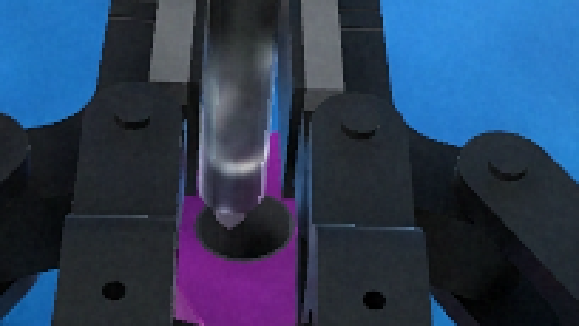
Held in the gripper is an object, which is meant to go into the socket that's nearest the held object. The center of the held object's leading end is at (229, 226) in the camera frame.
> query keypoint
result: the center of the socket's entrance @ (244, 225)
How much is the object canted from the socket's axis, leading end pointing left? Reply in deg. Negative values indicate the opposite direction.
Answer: +3
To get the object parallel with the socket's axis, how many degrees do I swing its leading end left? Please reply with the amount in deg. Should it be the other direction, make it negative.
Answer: -3
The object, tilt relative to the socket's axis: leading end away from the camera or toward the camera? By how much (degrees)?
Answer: Away, 5°
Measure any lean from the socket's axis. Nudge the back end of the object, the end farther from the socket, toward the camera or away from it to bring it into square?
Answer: Away from it
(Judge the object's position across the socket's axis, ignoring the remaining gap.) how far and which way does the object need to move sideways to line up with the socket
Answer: 3 mm right
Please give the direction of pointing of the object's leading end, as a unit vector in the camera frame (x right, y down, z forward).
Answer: [-0.08, 0.75, 0.66]
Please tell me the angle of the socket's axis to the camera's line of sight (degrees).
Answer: 46°
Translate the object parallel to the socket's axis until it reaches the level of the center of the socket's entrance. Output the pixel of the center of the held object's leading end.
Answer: (229, 233)
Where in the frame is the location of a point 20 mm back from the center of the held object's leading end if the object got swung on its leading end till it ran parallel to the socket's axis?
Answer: (227, 143)
